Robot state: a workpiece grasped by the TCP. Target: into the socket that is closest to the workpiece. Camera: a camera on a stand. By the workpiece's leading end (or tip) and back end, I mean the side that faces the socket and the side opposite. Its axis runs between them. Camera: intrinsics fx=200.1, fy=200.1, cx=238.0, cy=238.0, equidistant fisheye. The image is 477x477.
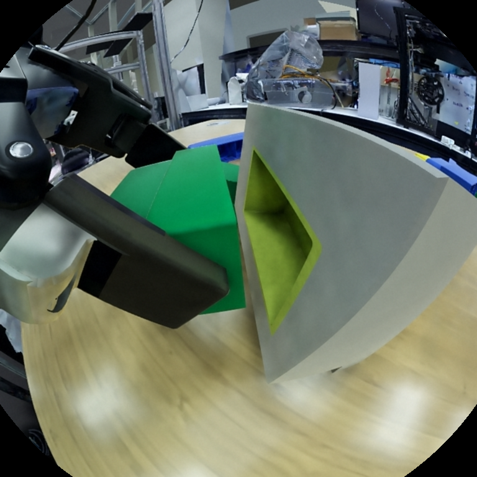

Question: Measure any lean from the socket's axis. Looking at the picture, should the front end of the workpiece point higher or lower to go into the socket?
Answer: lower
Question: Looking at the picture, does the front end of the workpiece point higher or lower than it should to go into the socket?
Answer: higher
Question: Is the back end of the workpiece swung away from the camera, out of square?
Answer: Yes
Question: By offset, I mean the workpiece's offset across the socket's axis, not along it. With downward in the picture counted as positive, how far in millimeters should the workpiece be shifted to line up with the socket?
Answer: +4 mm
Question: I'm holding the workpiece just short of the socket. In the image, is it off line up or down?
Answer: up
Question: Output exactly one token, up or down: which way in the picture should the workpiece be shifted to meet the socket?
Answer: down
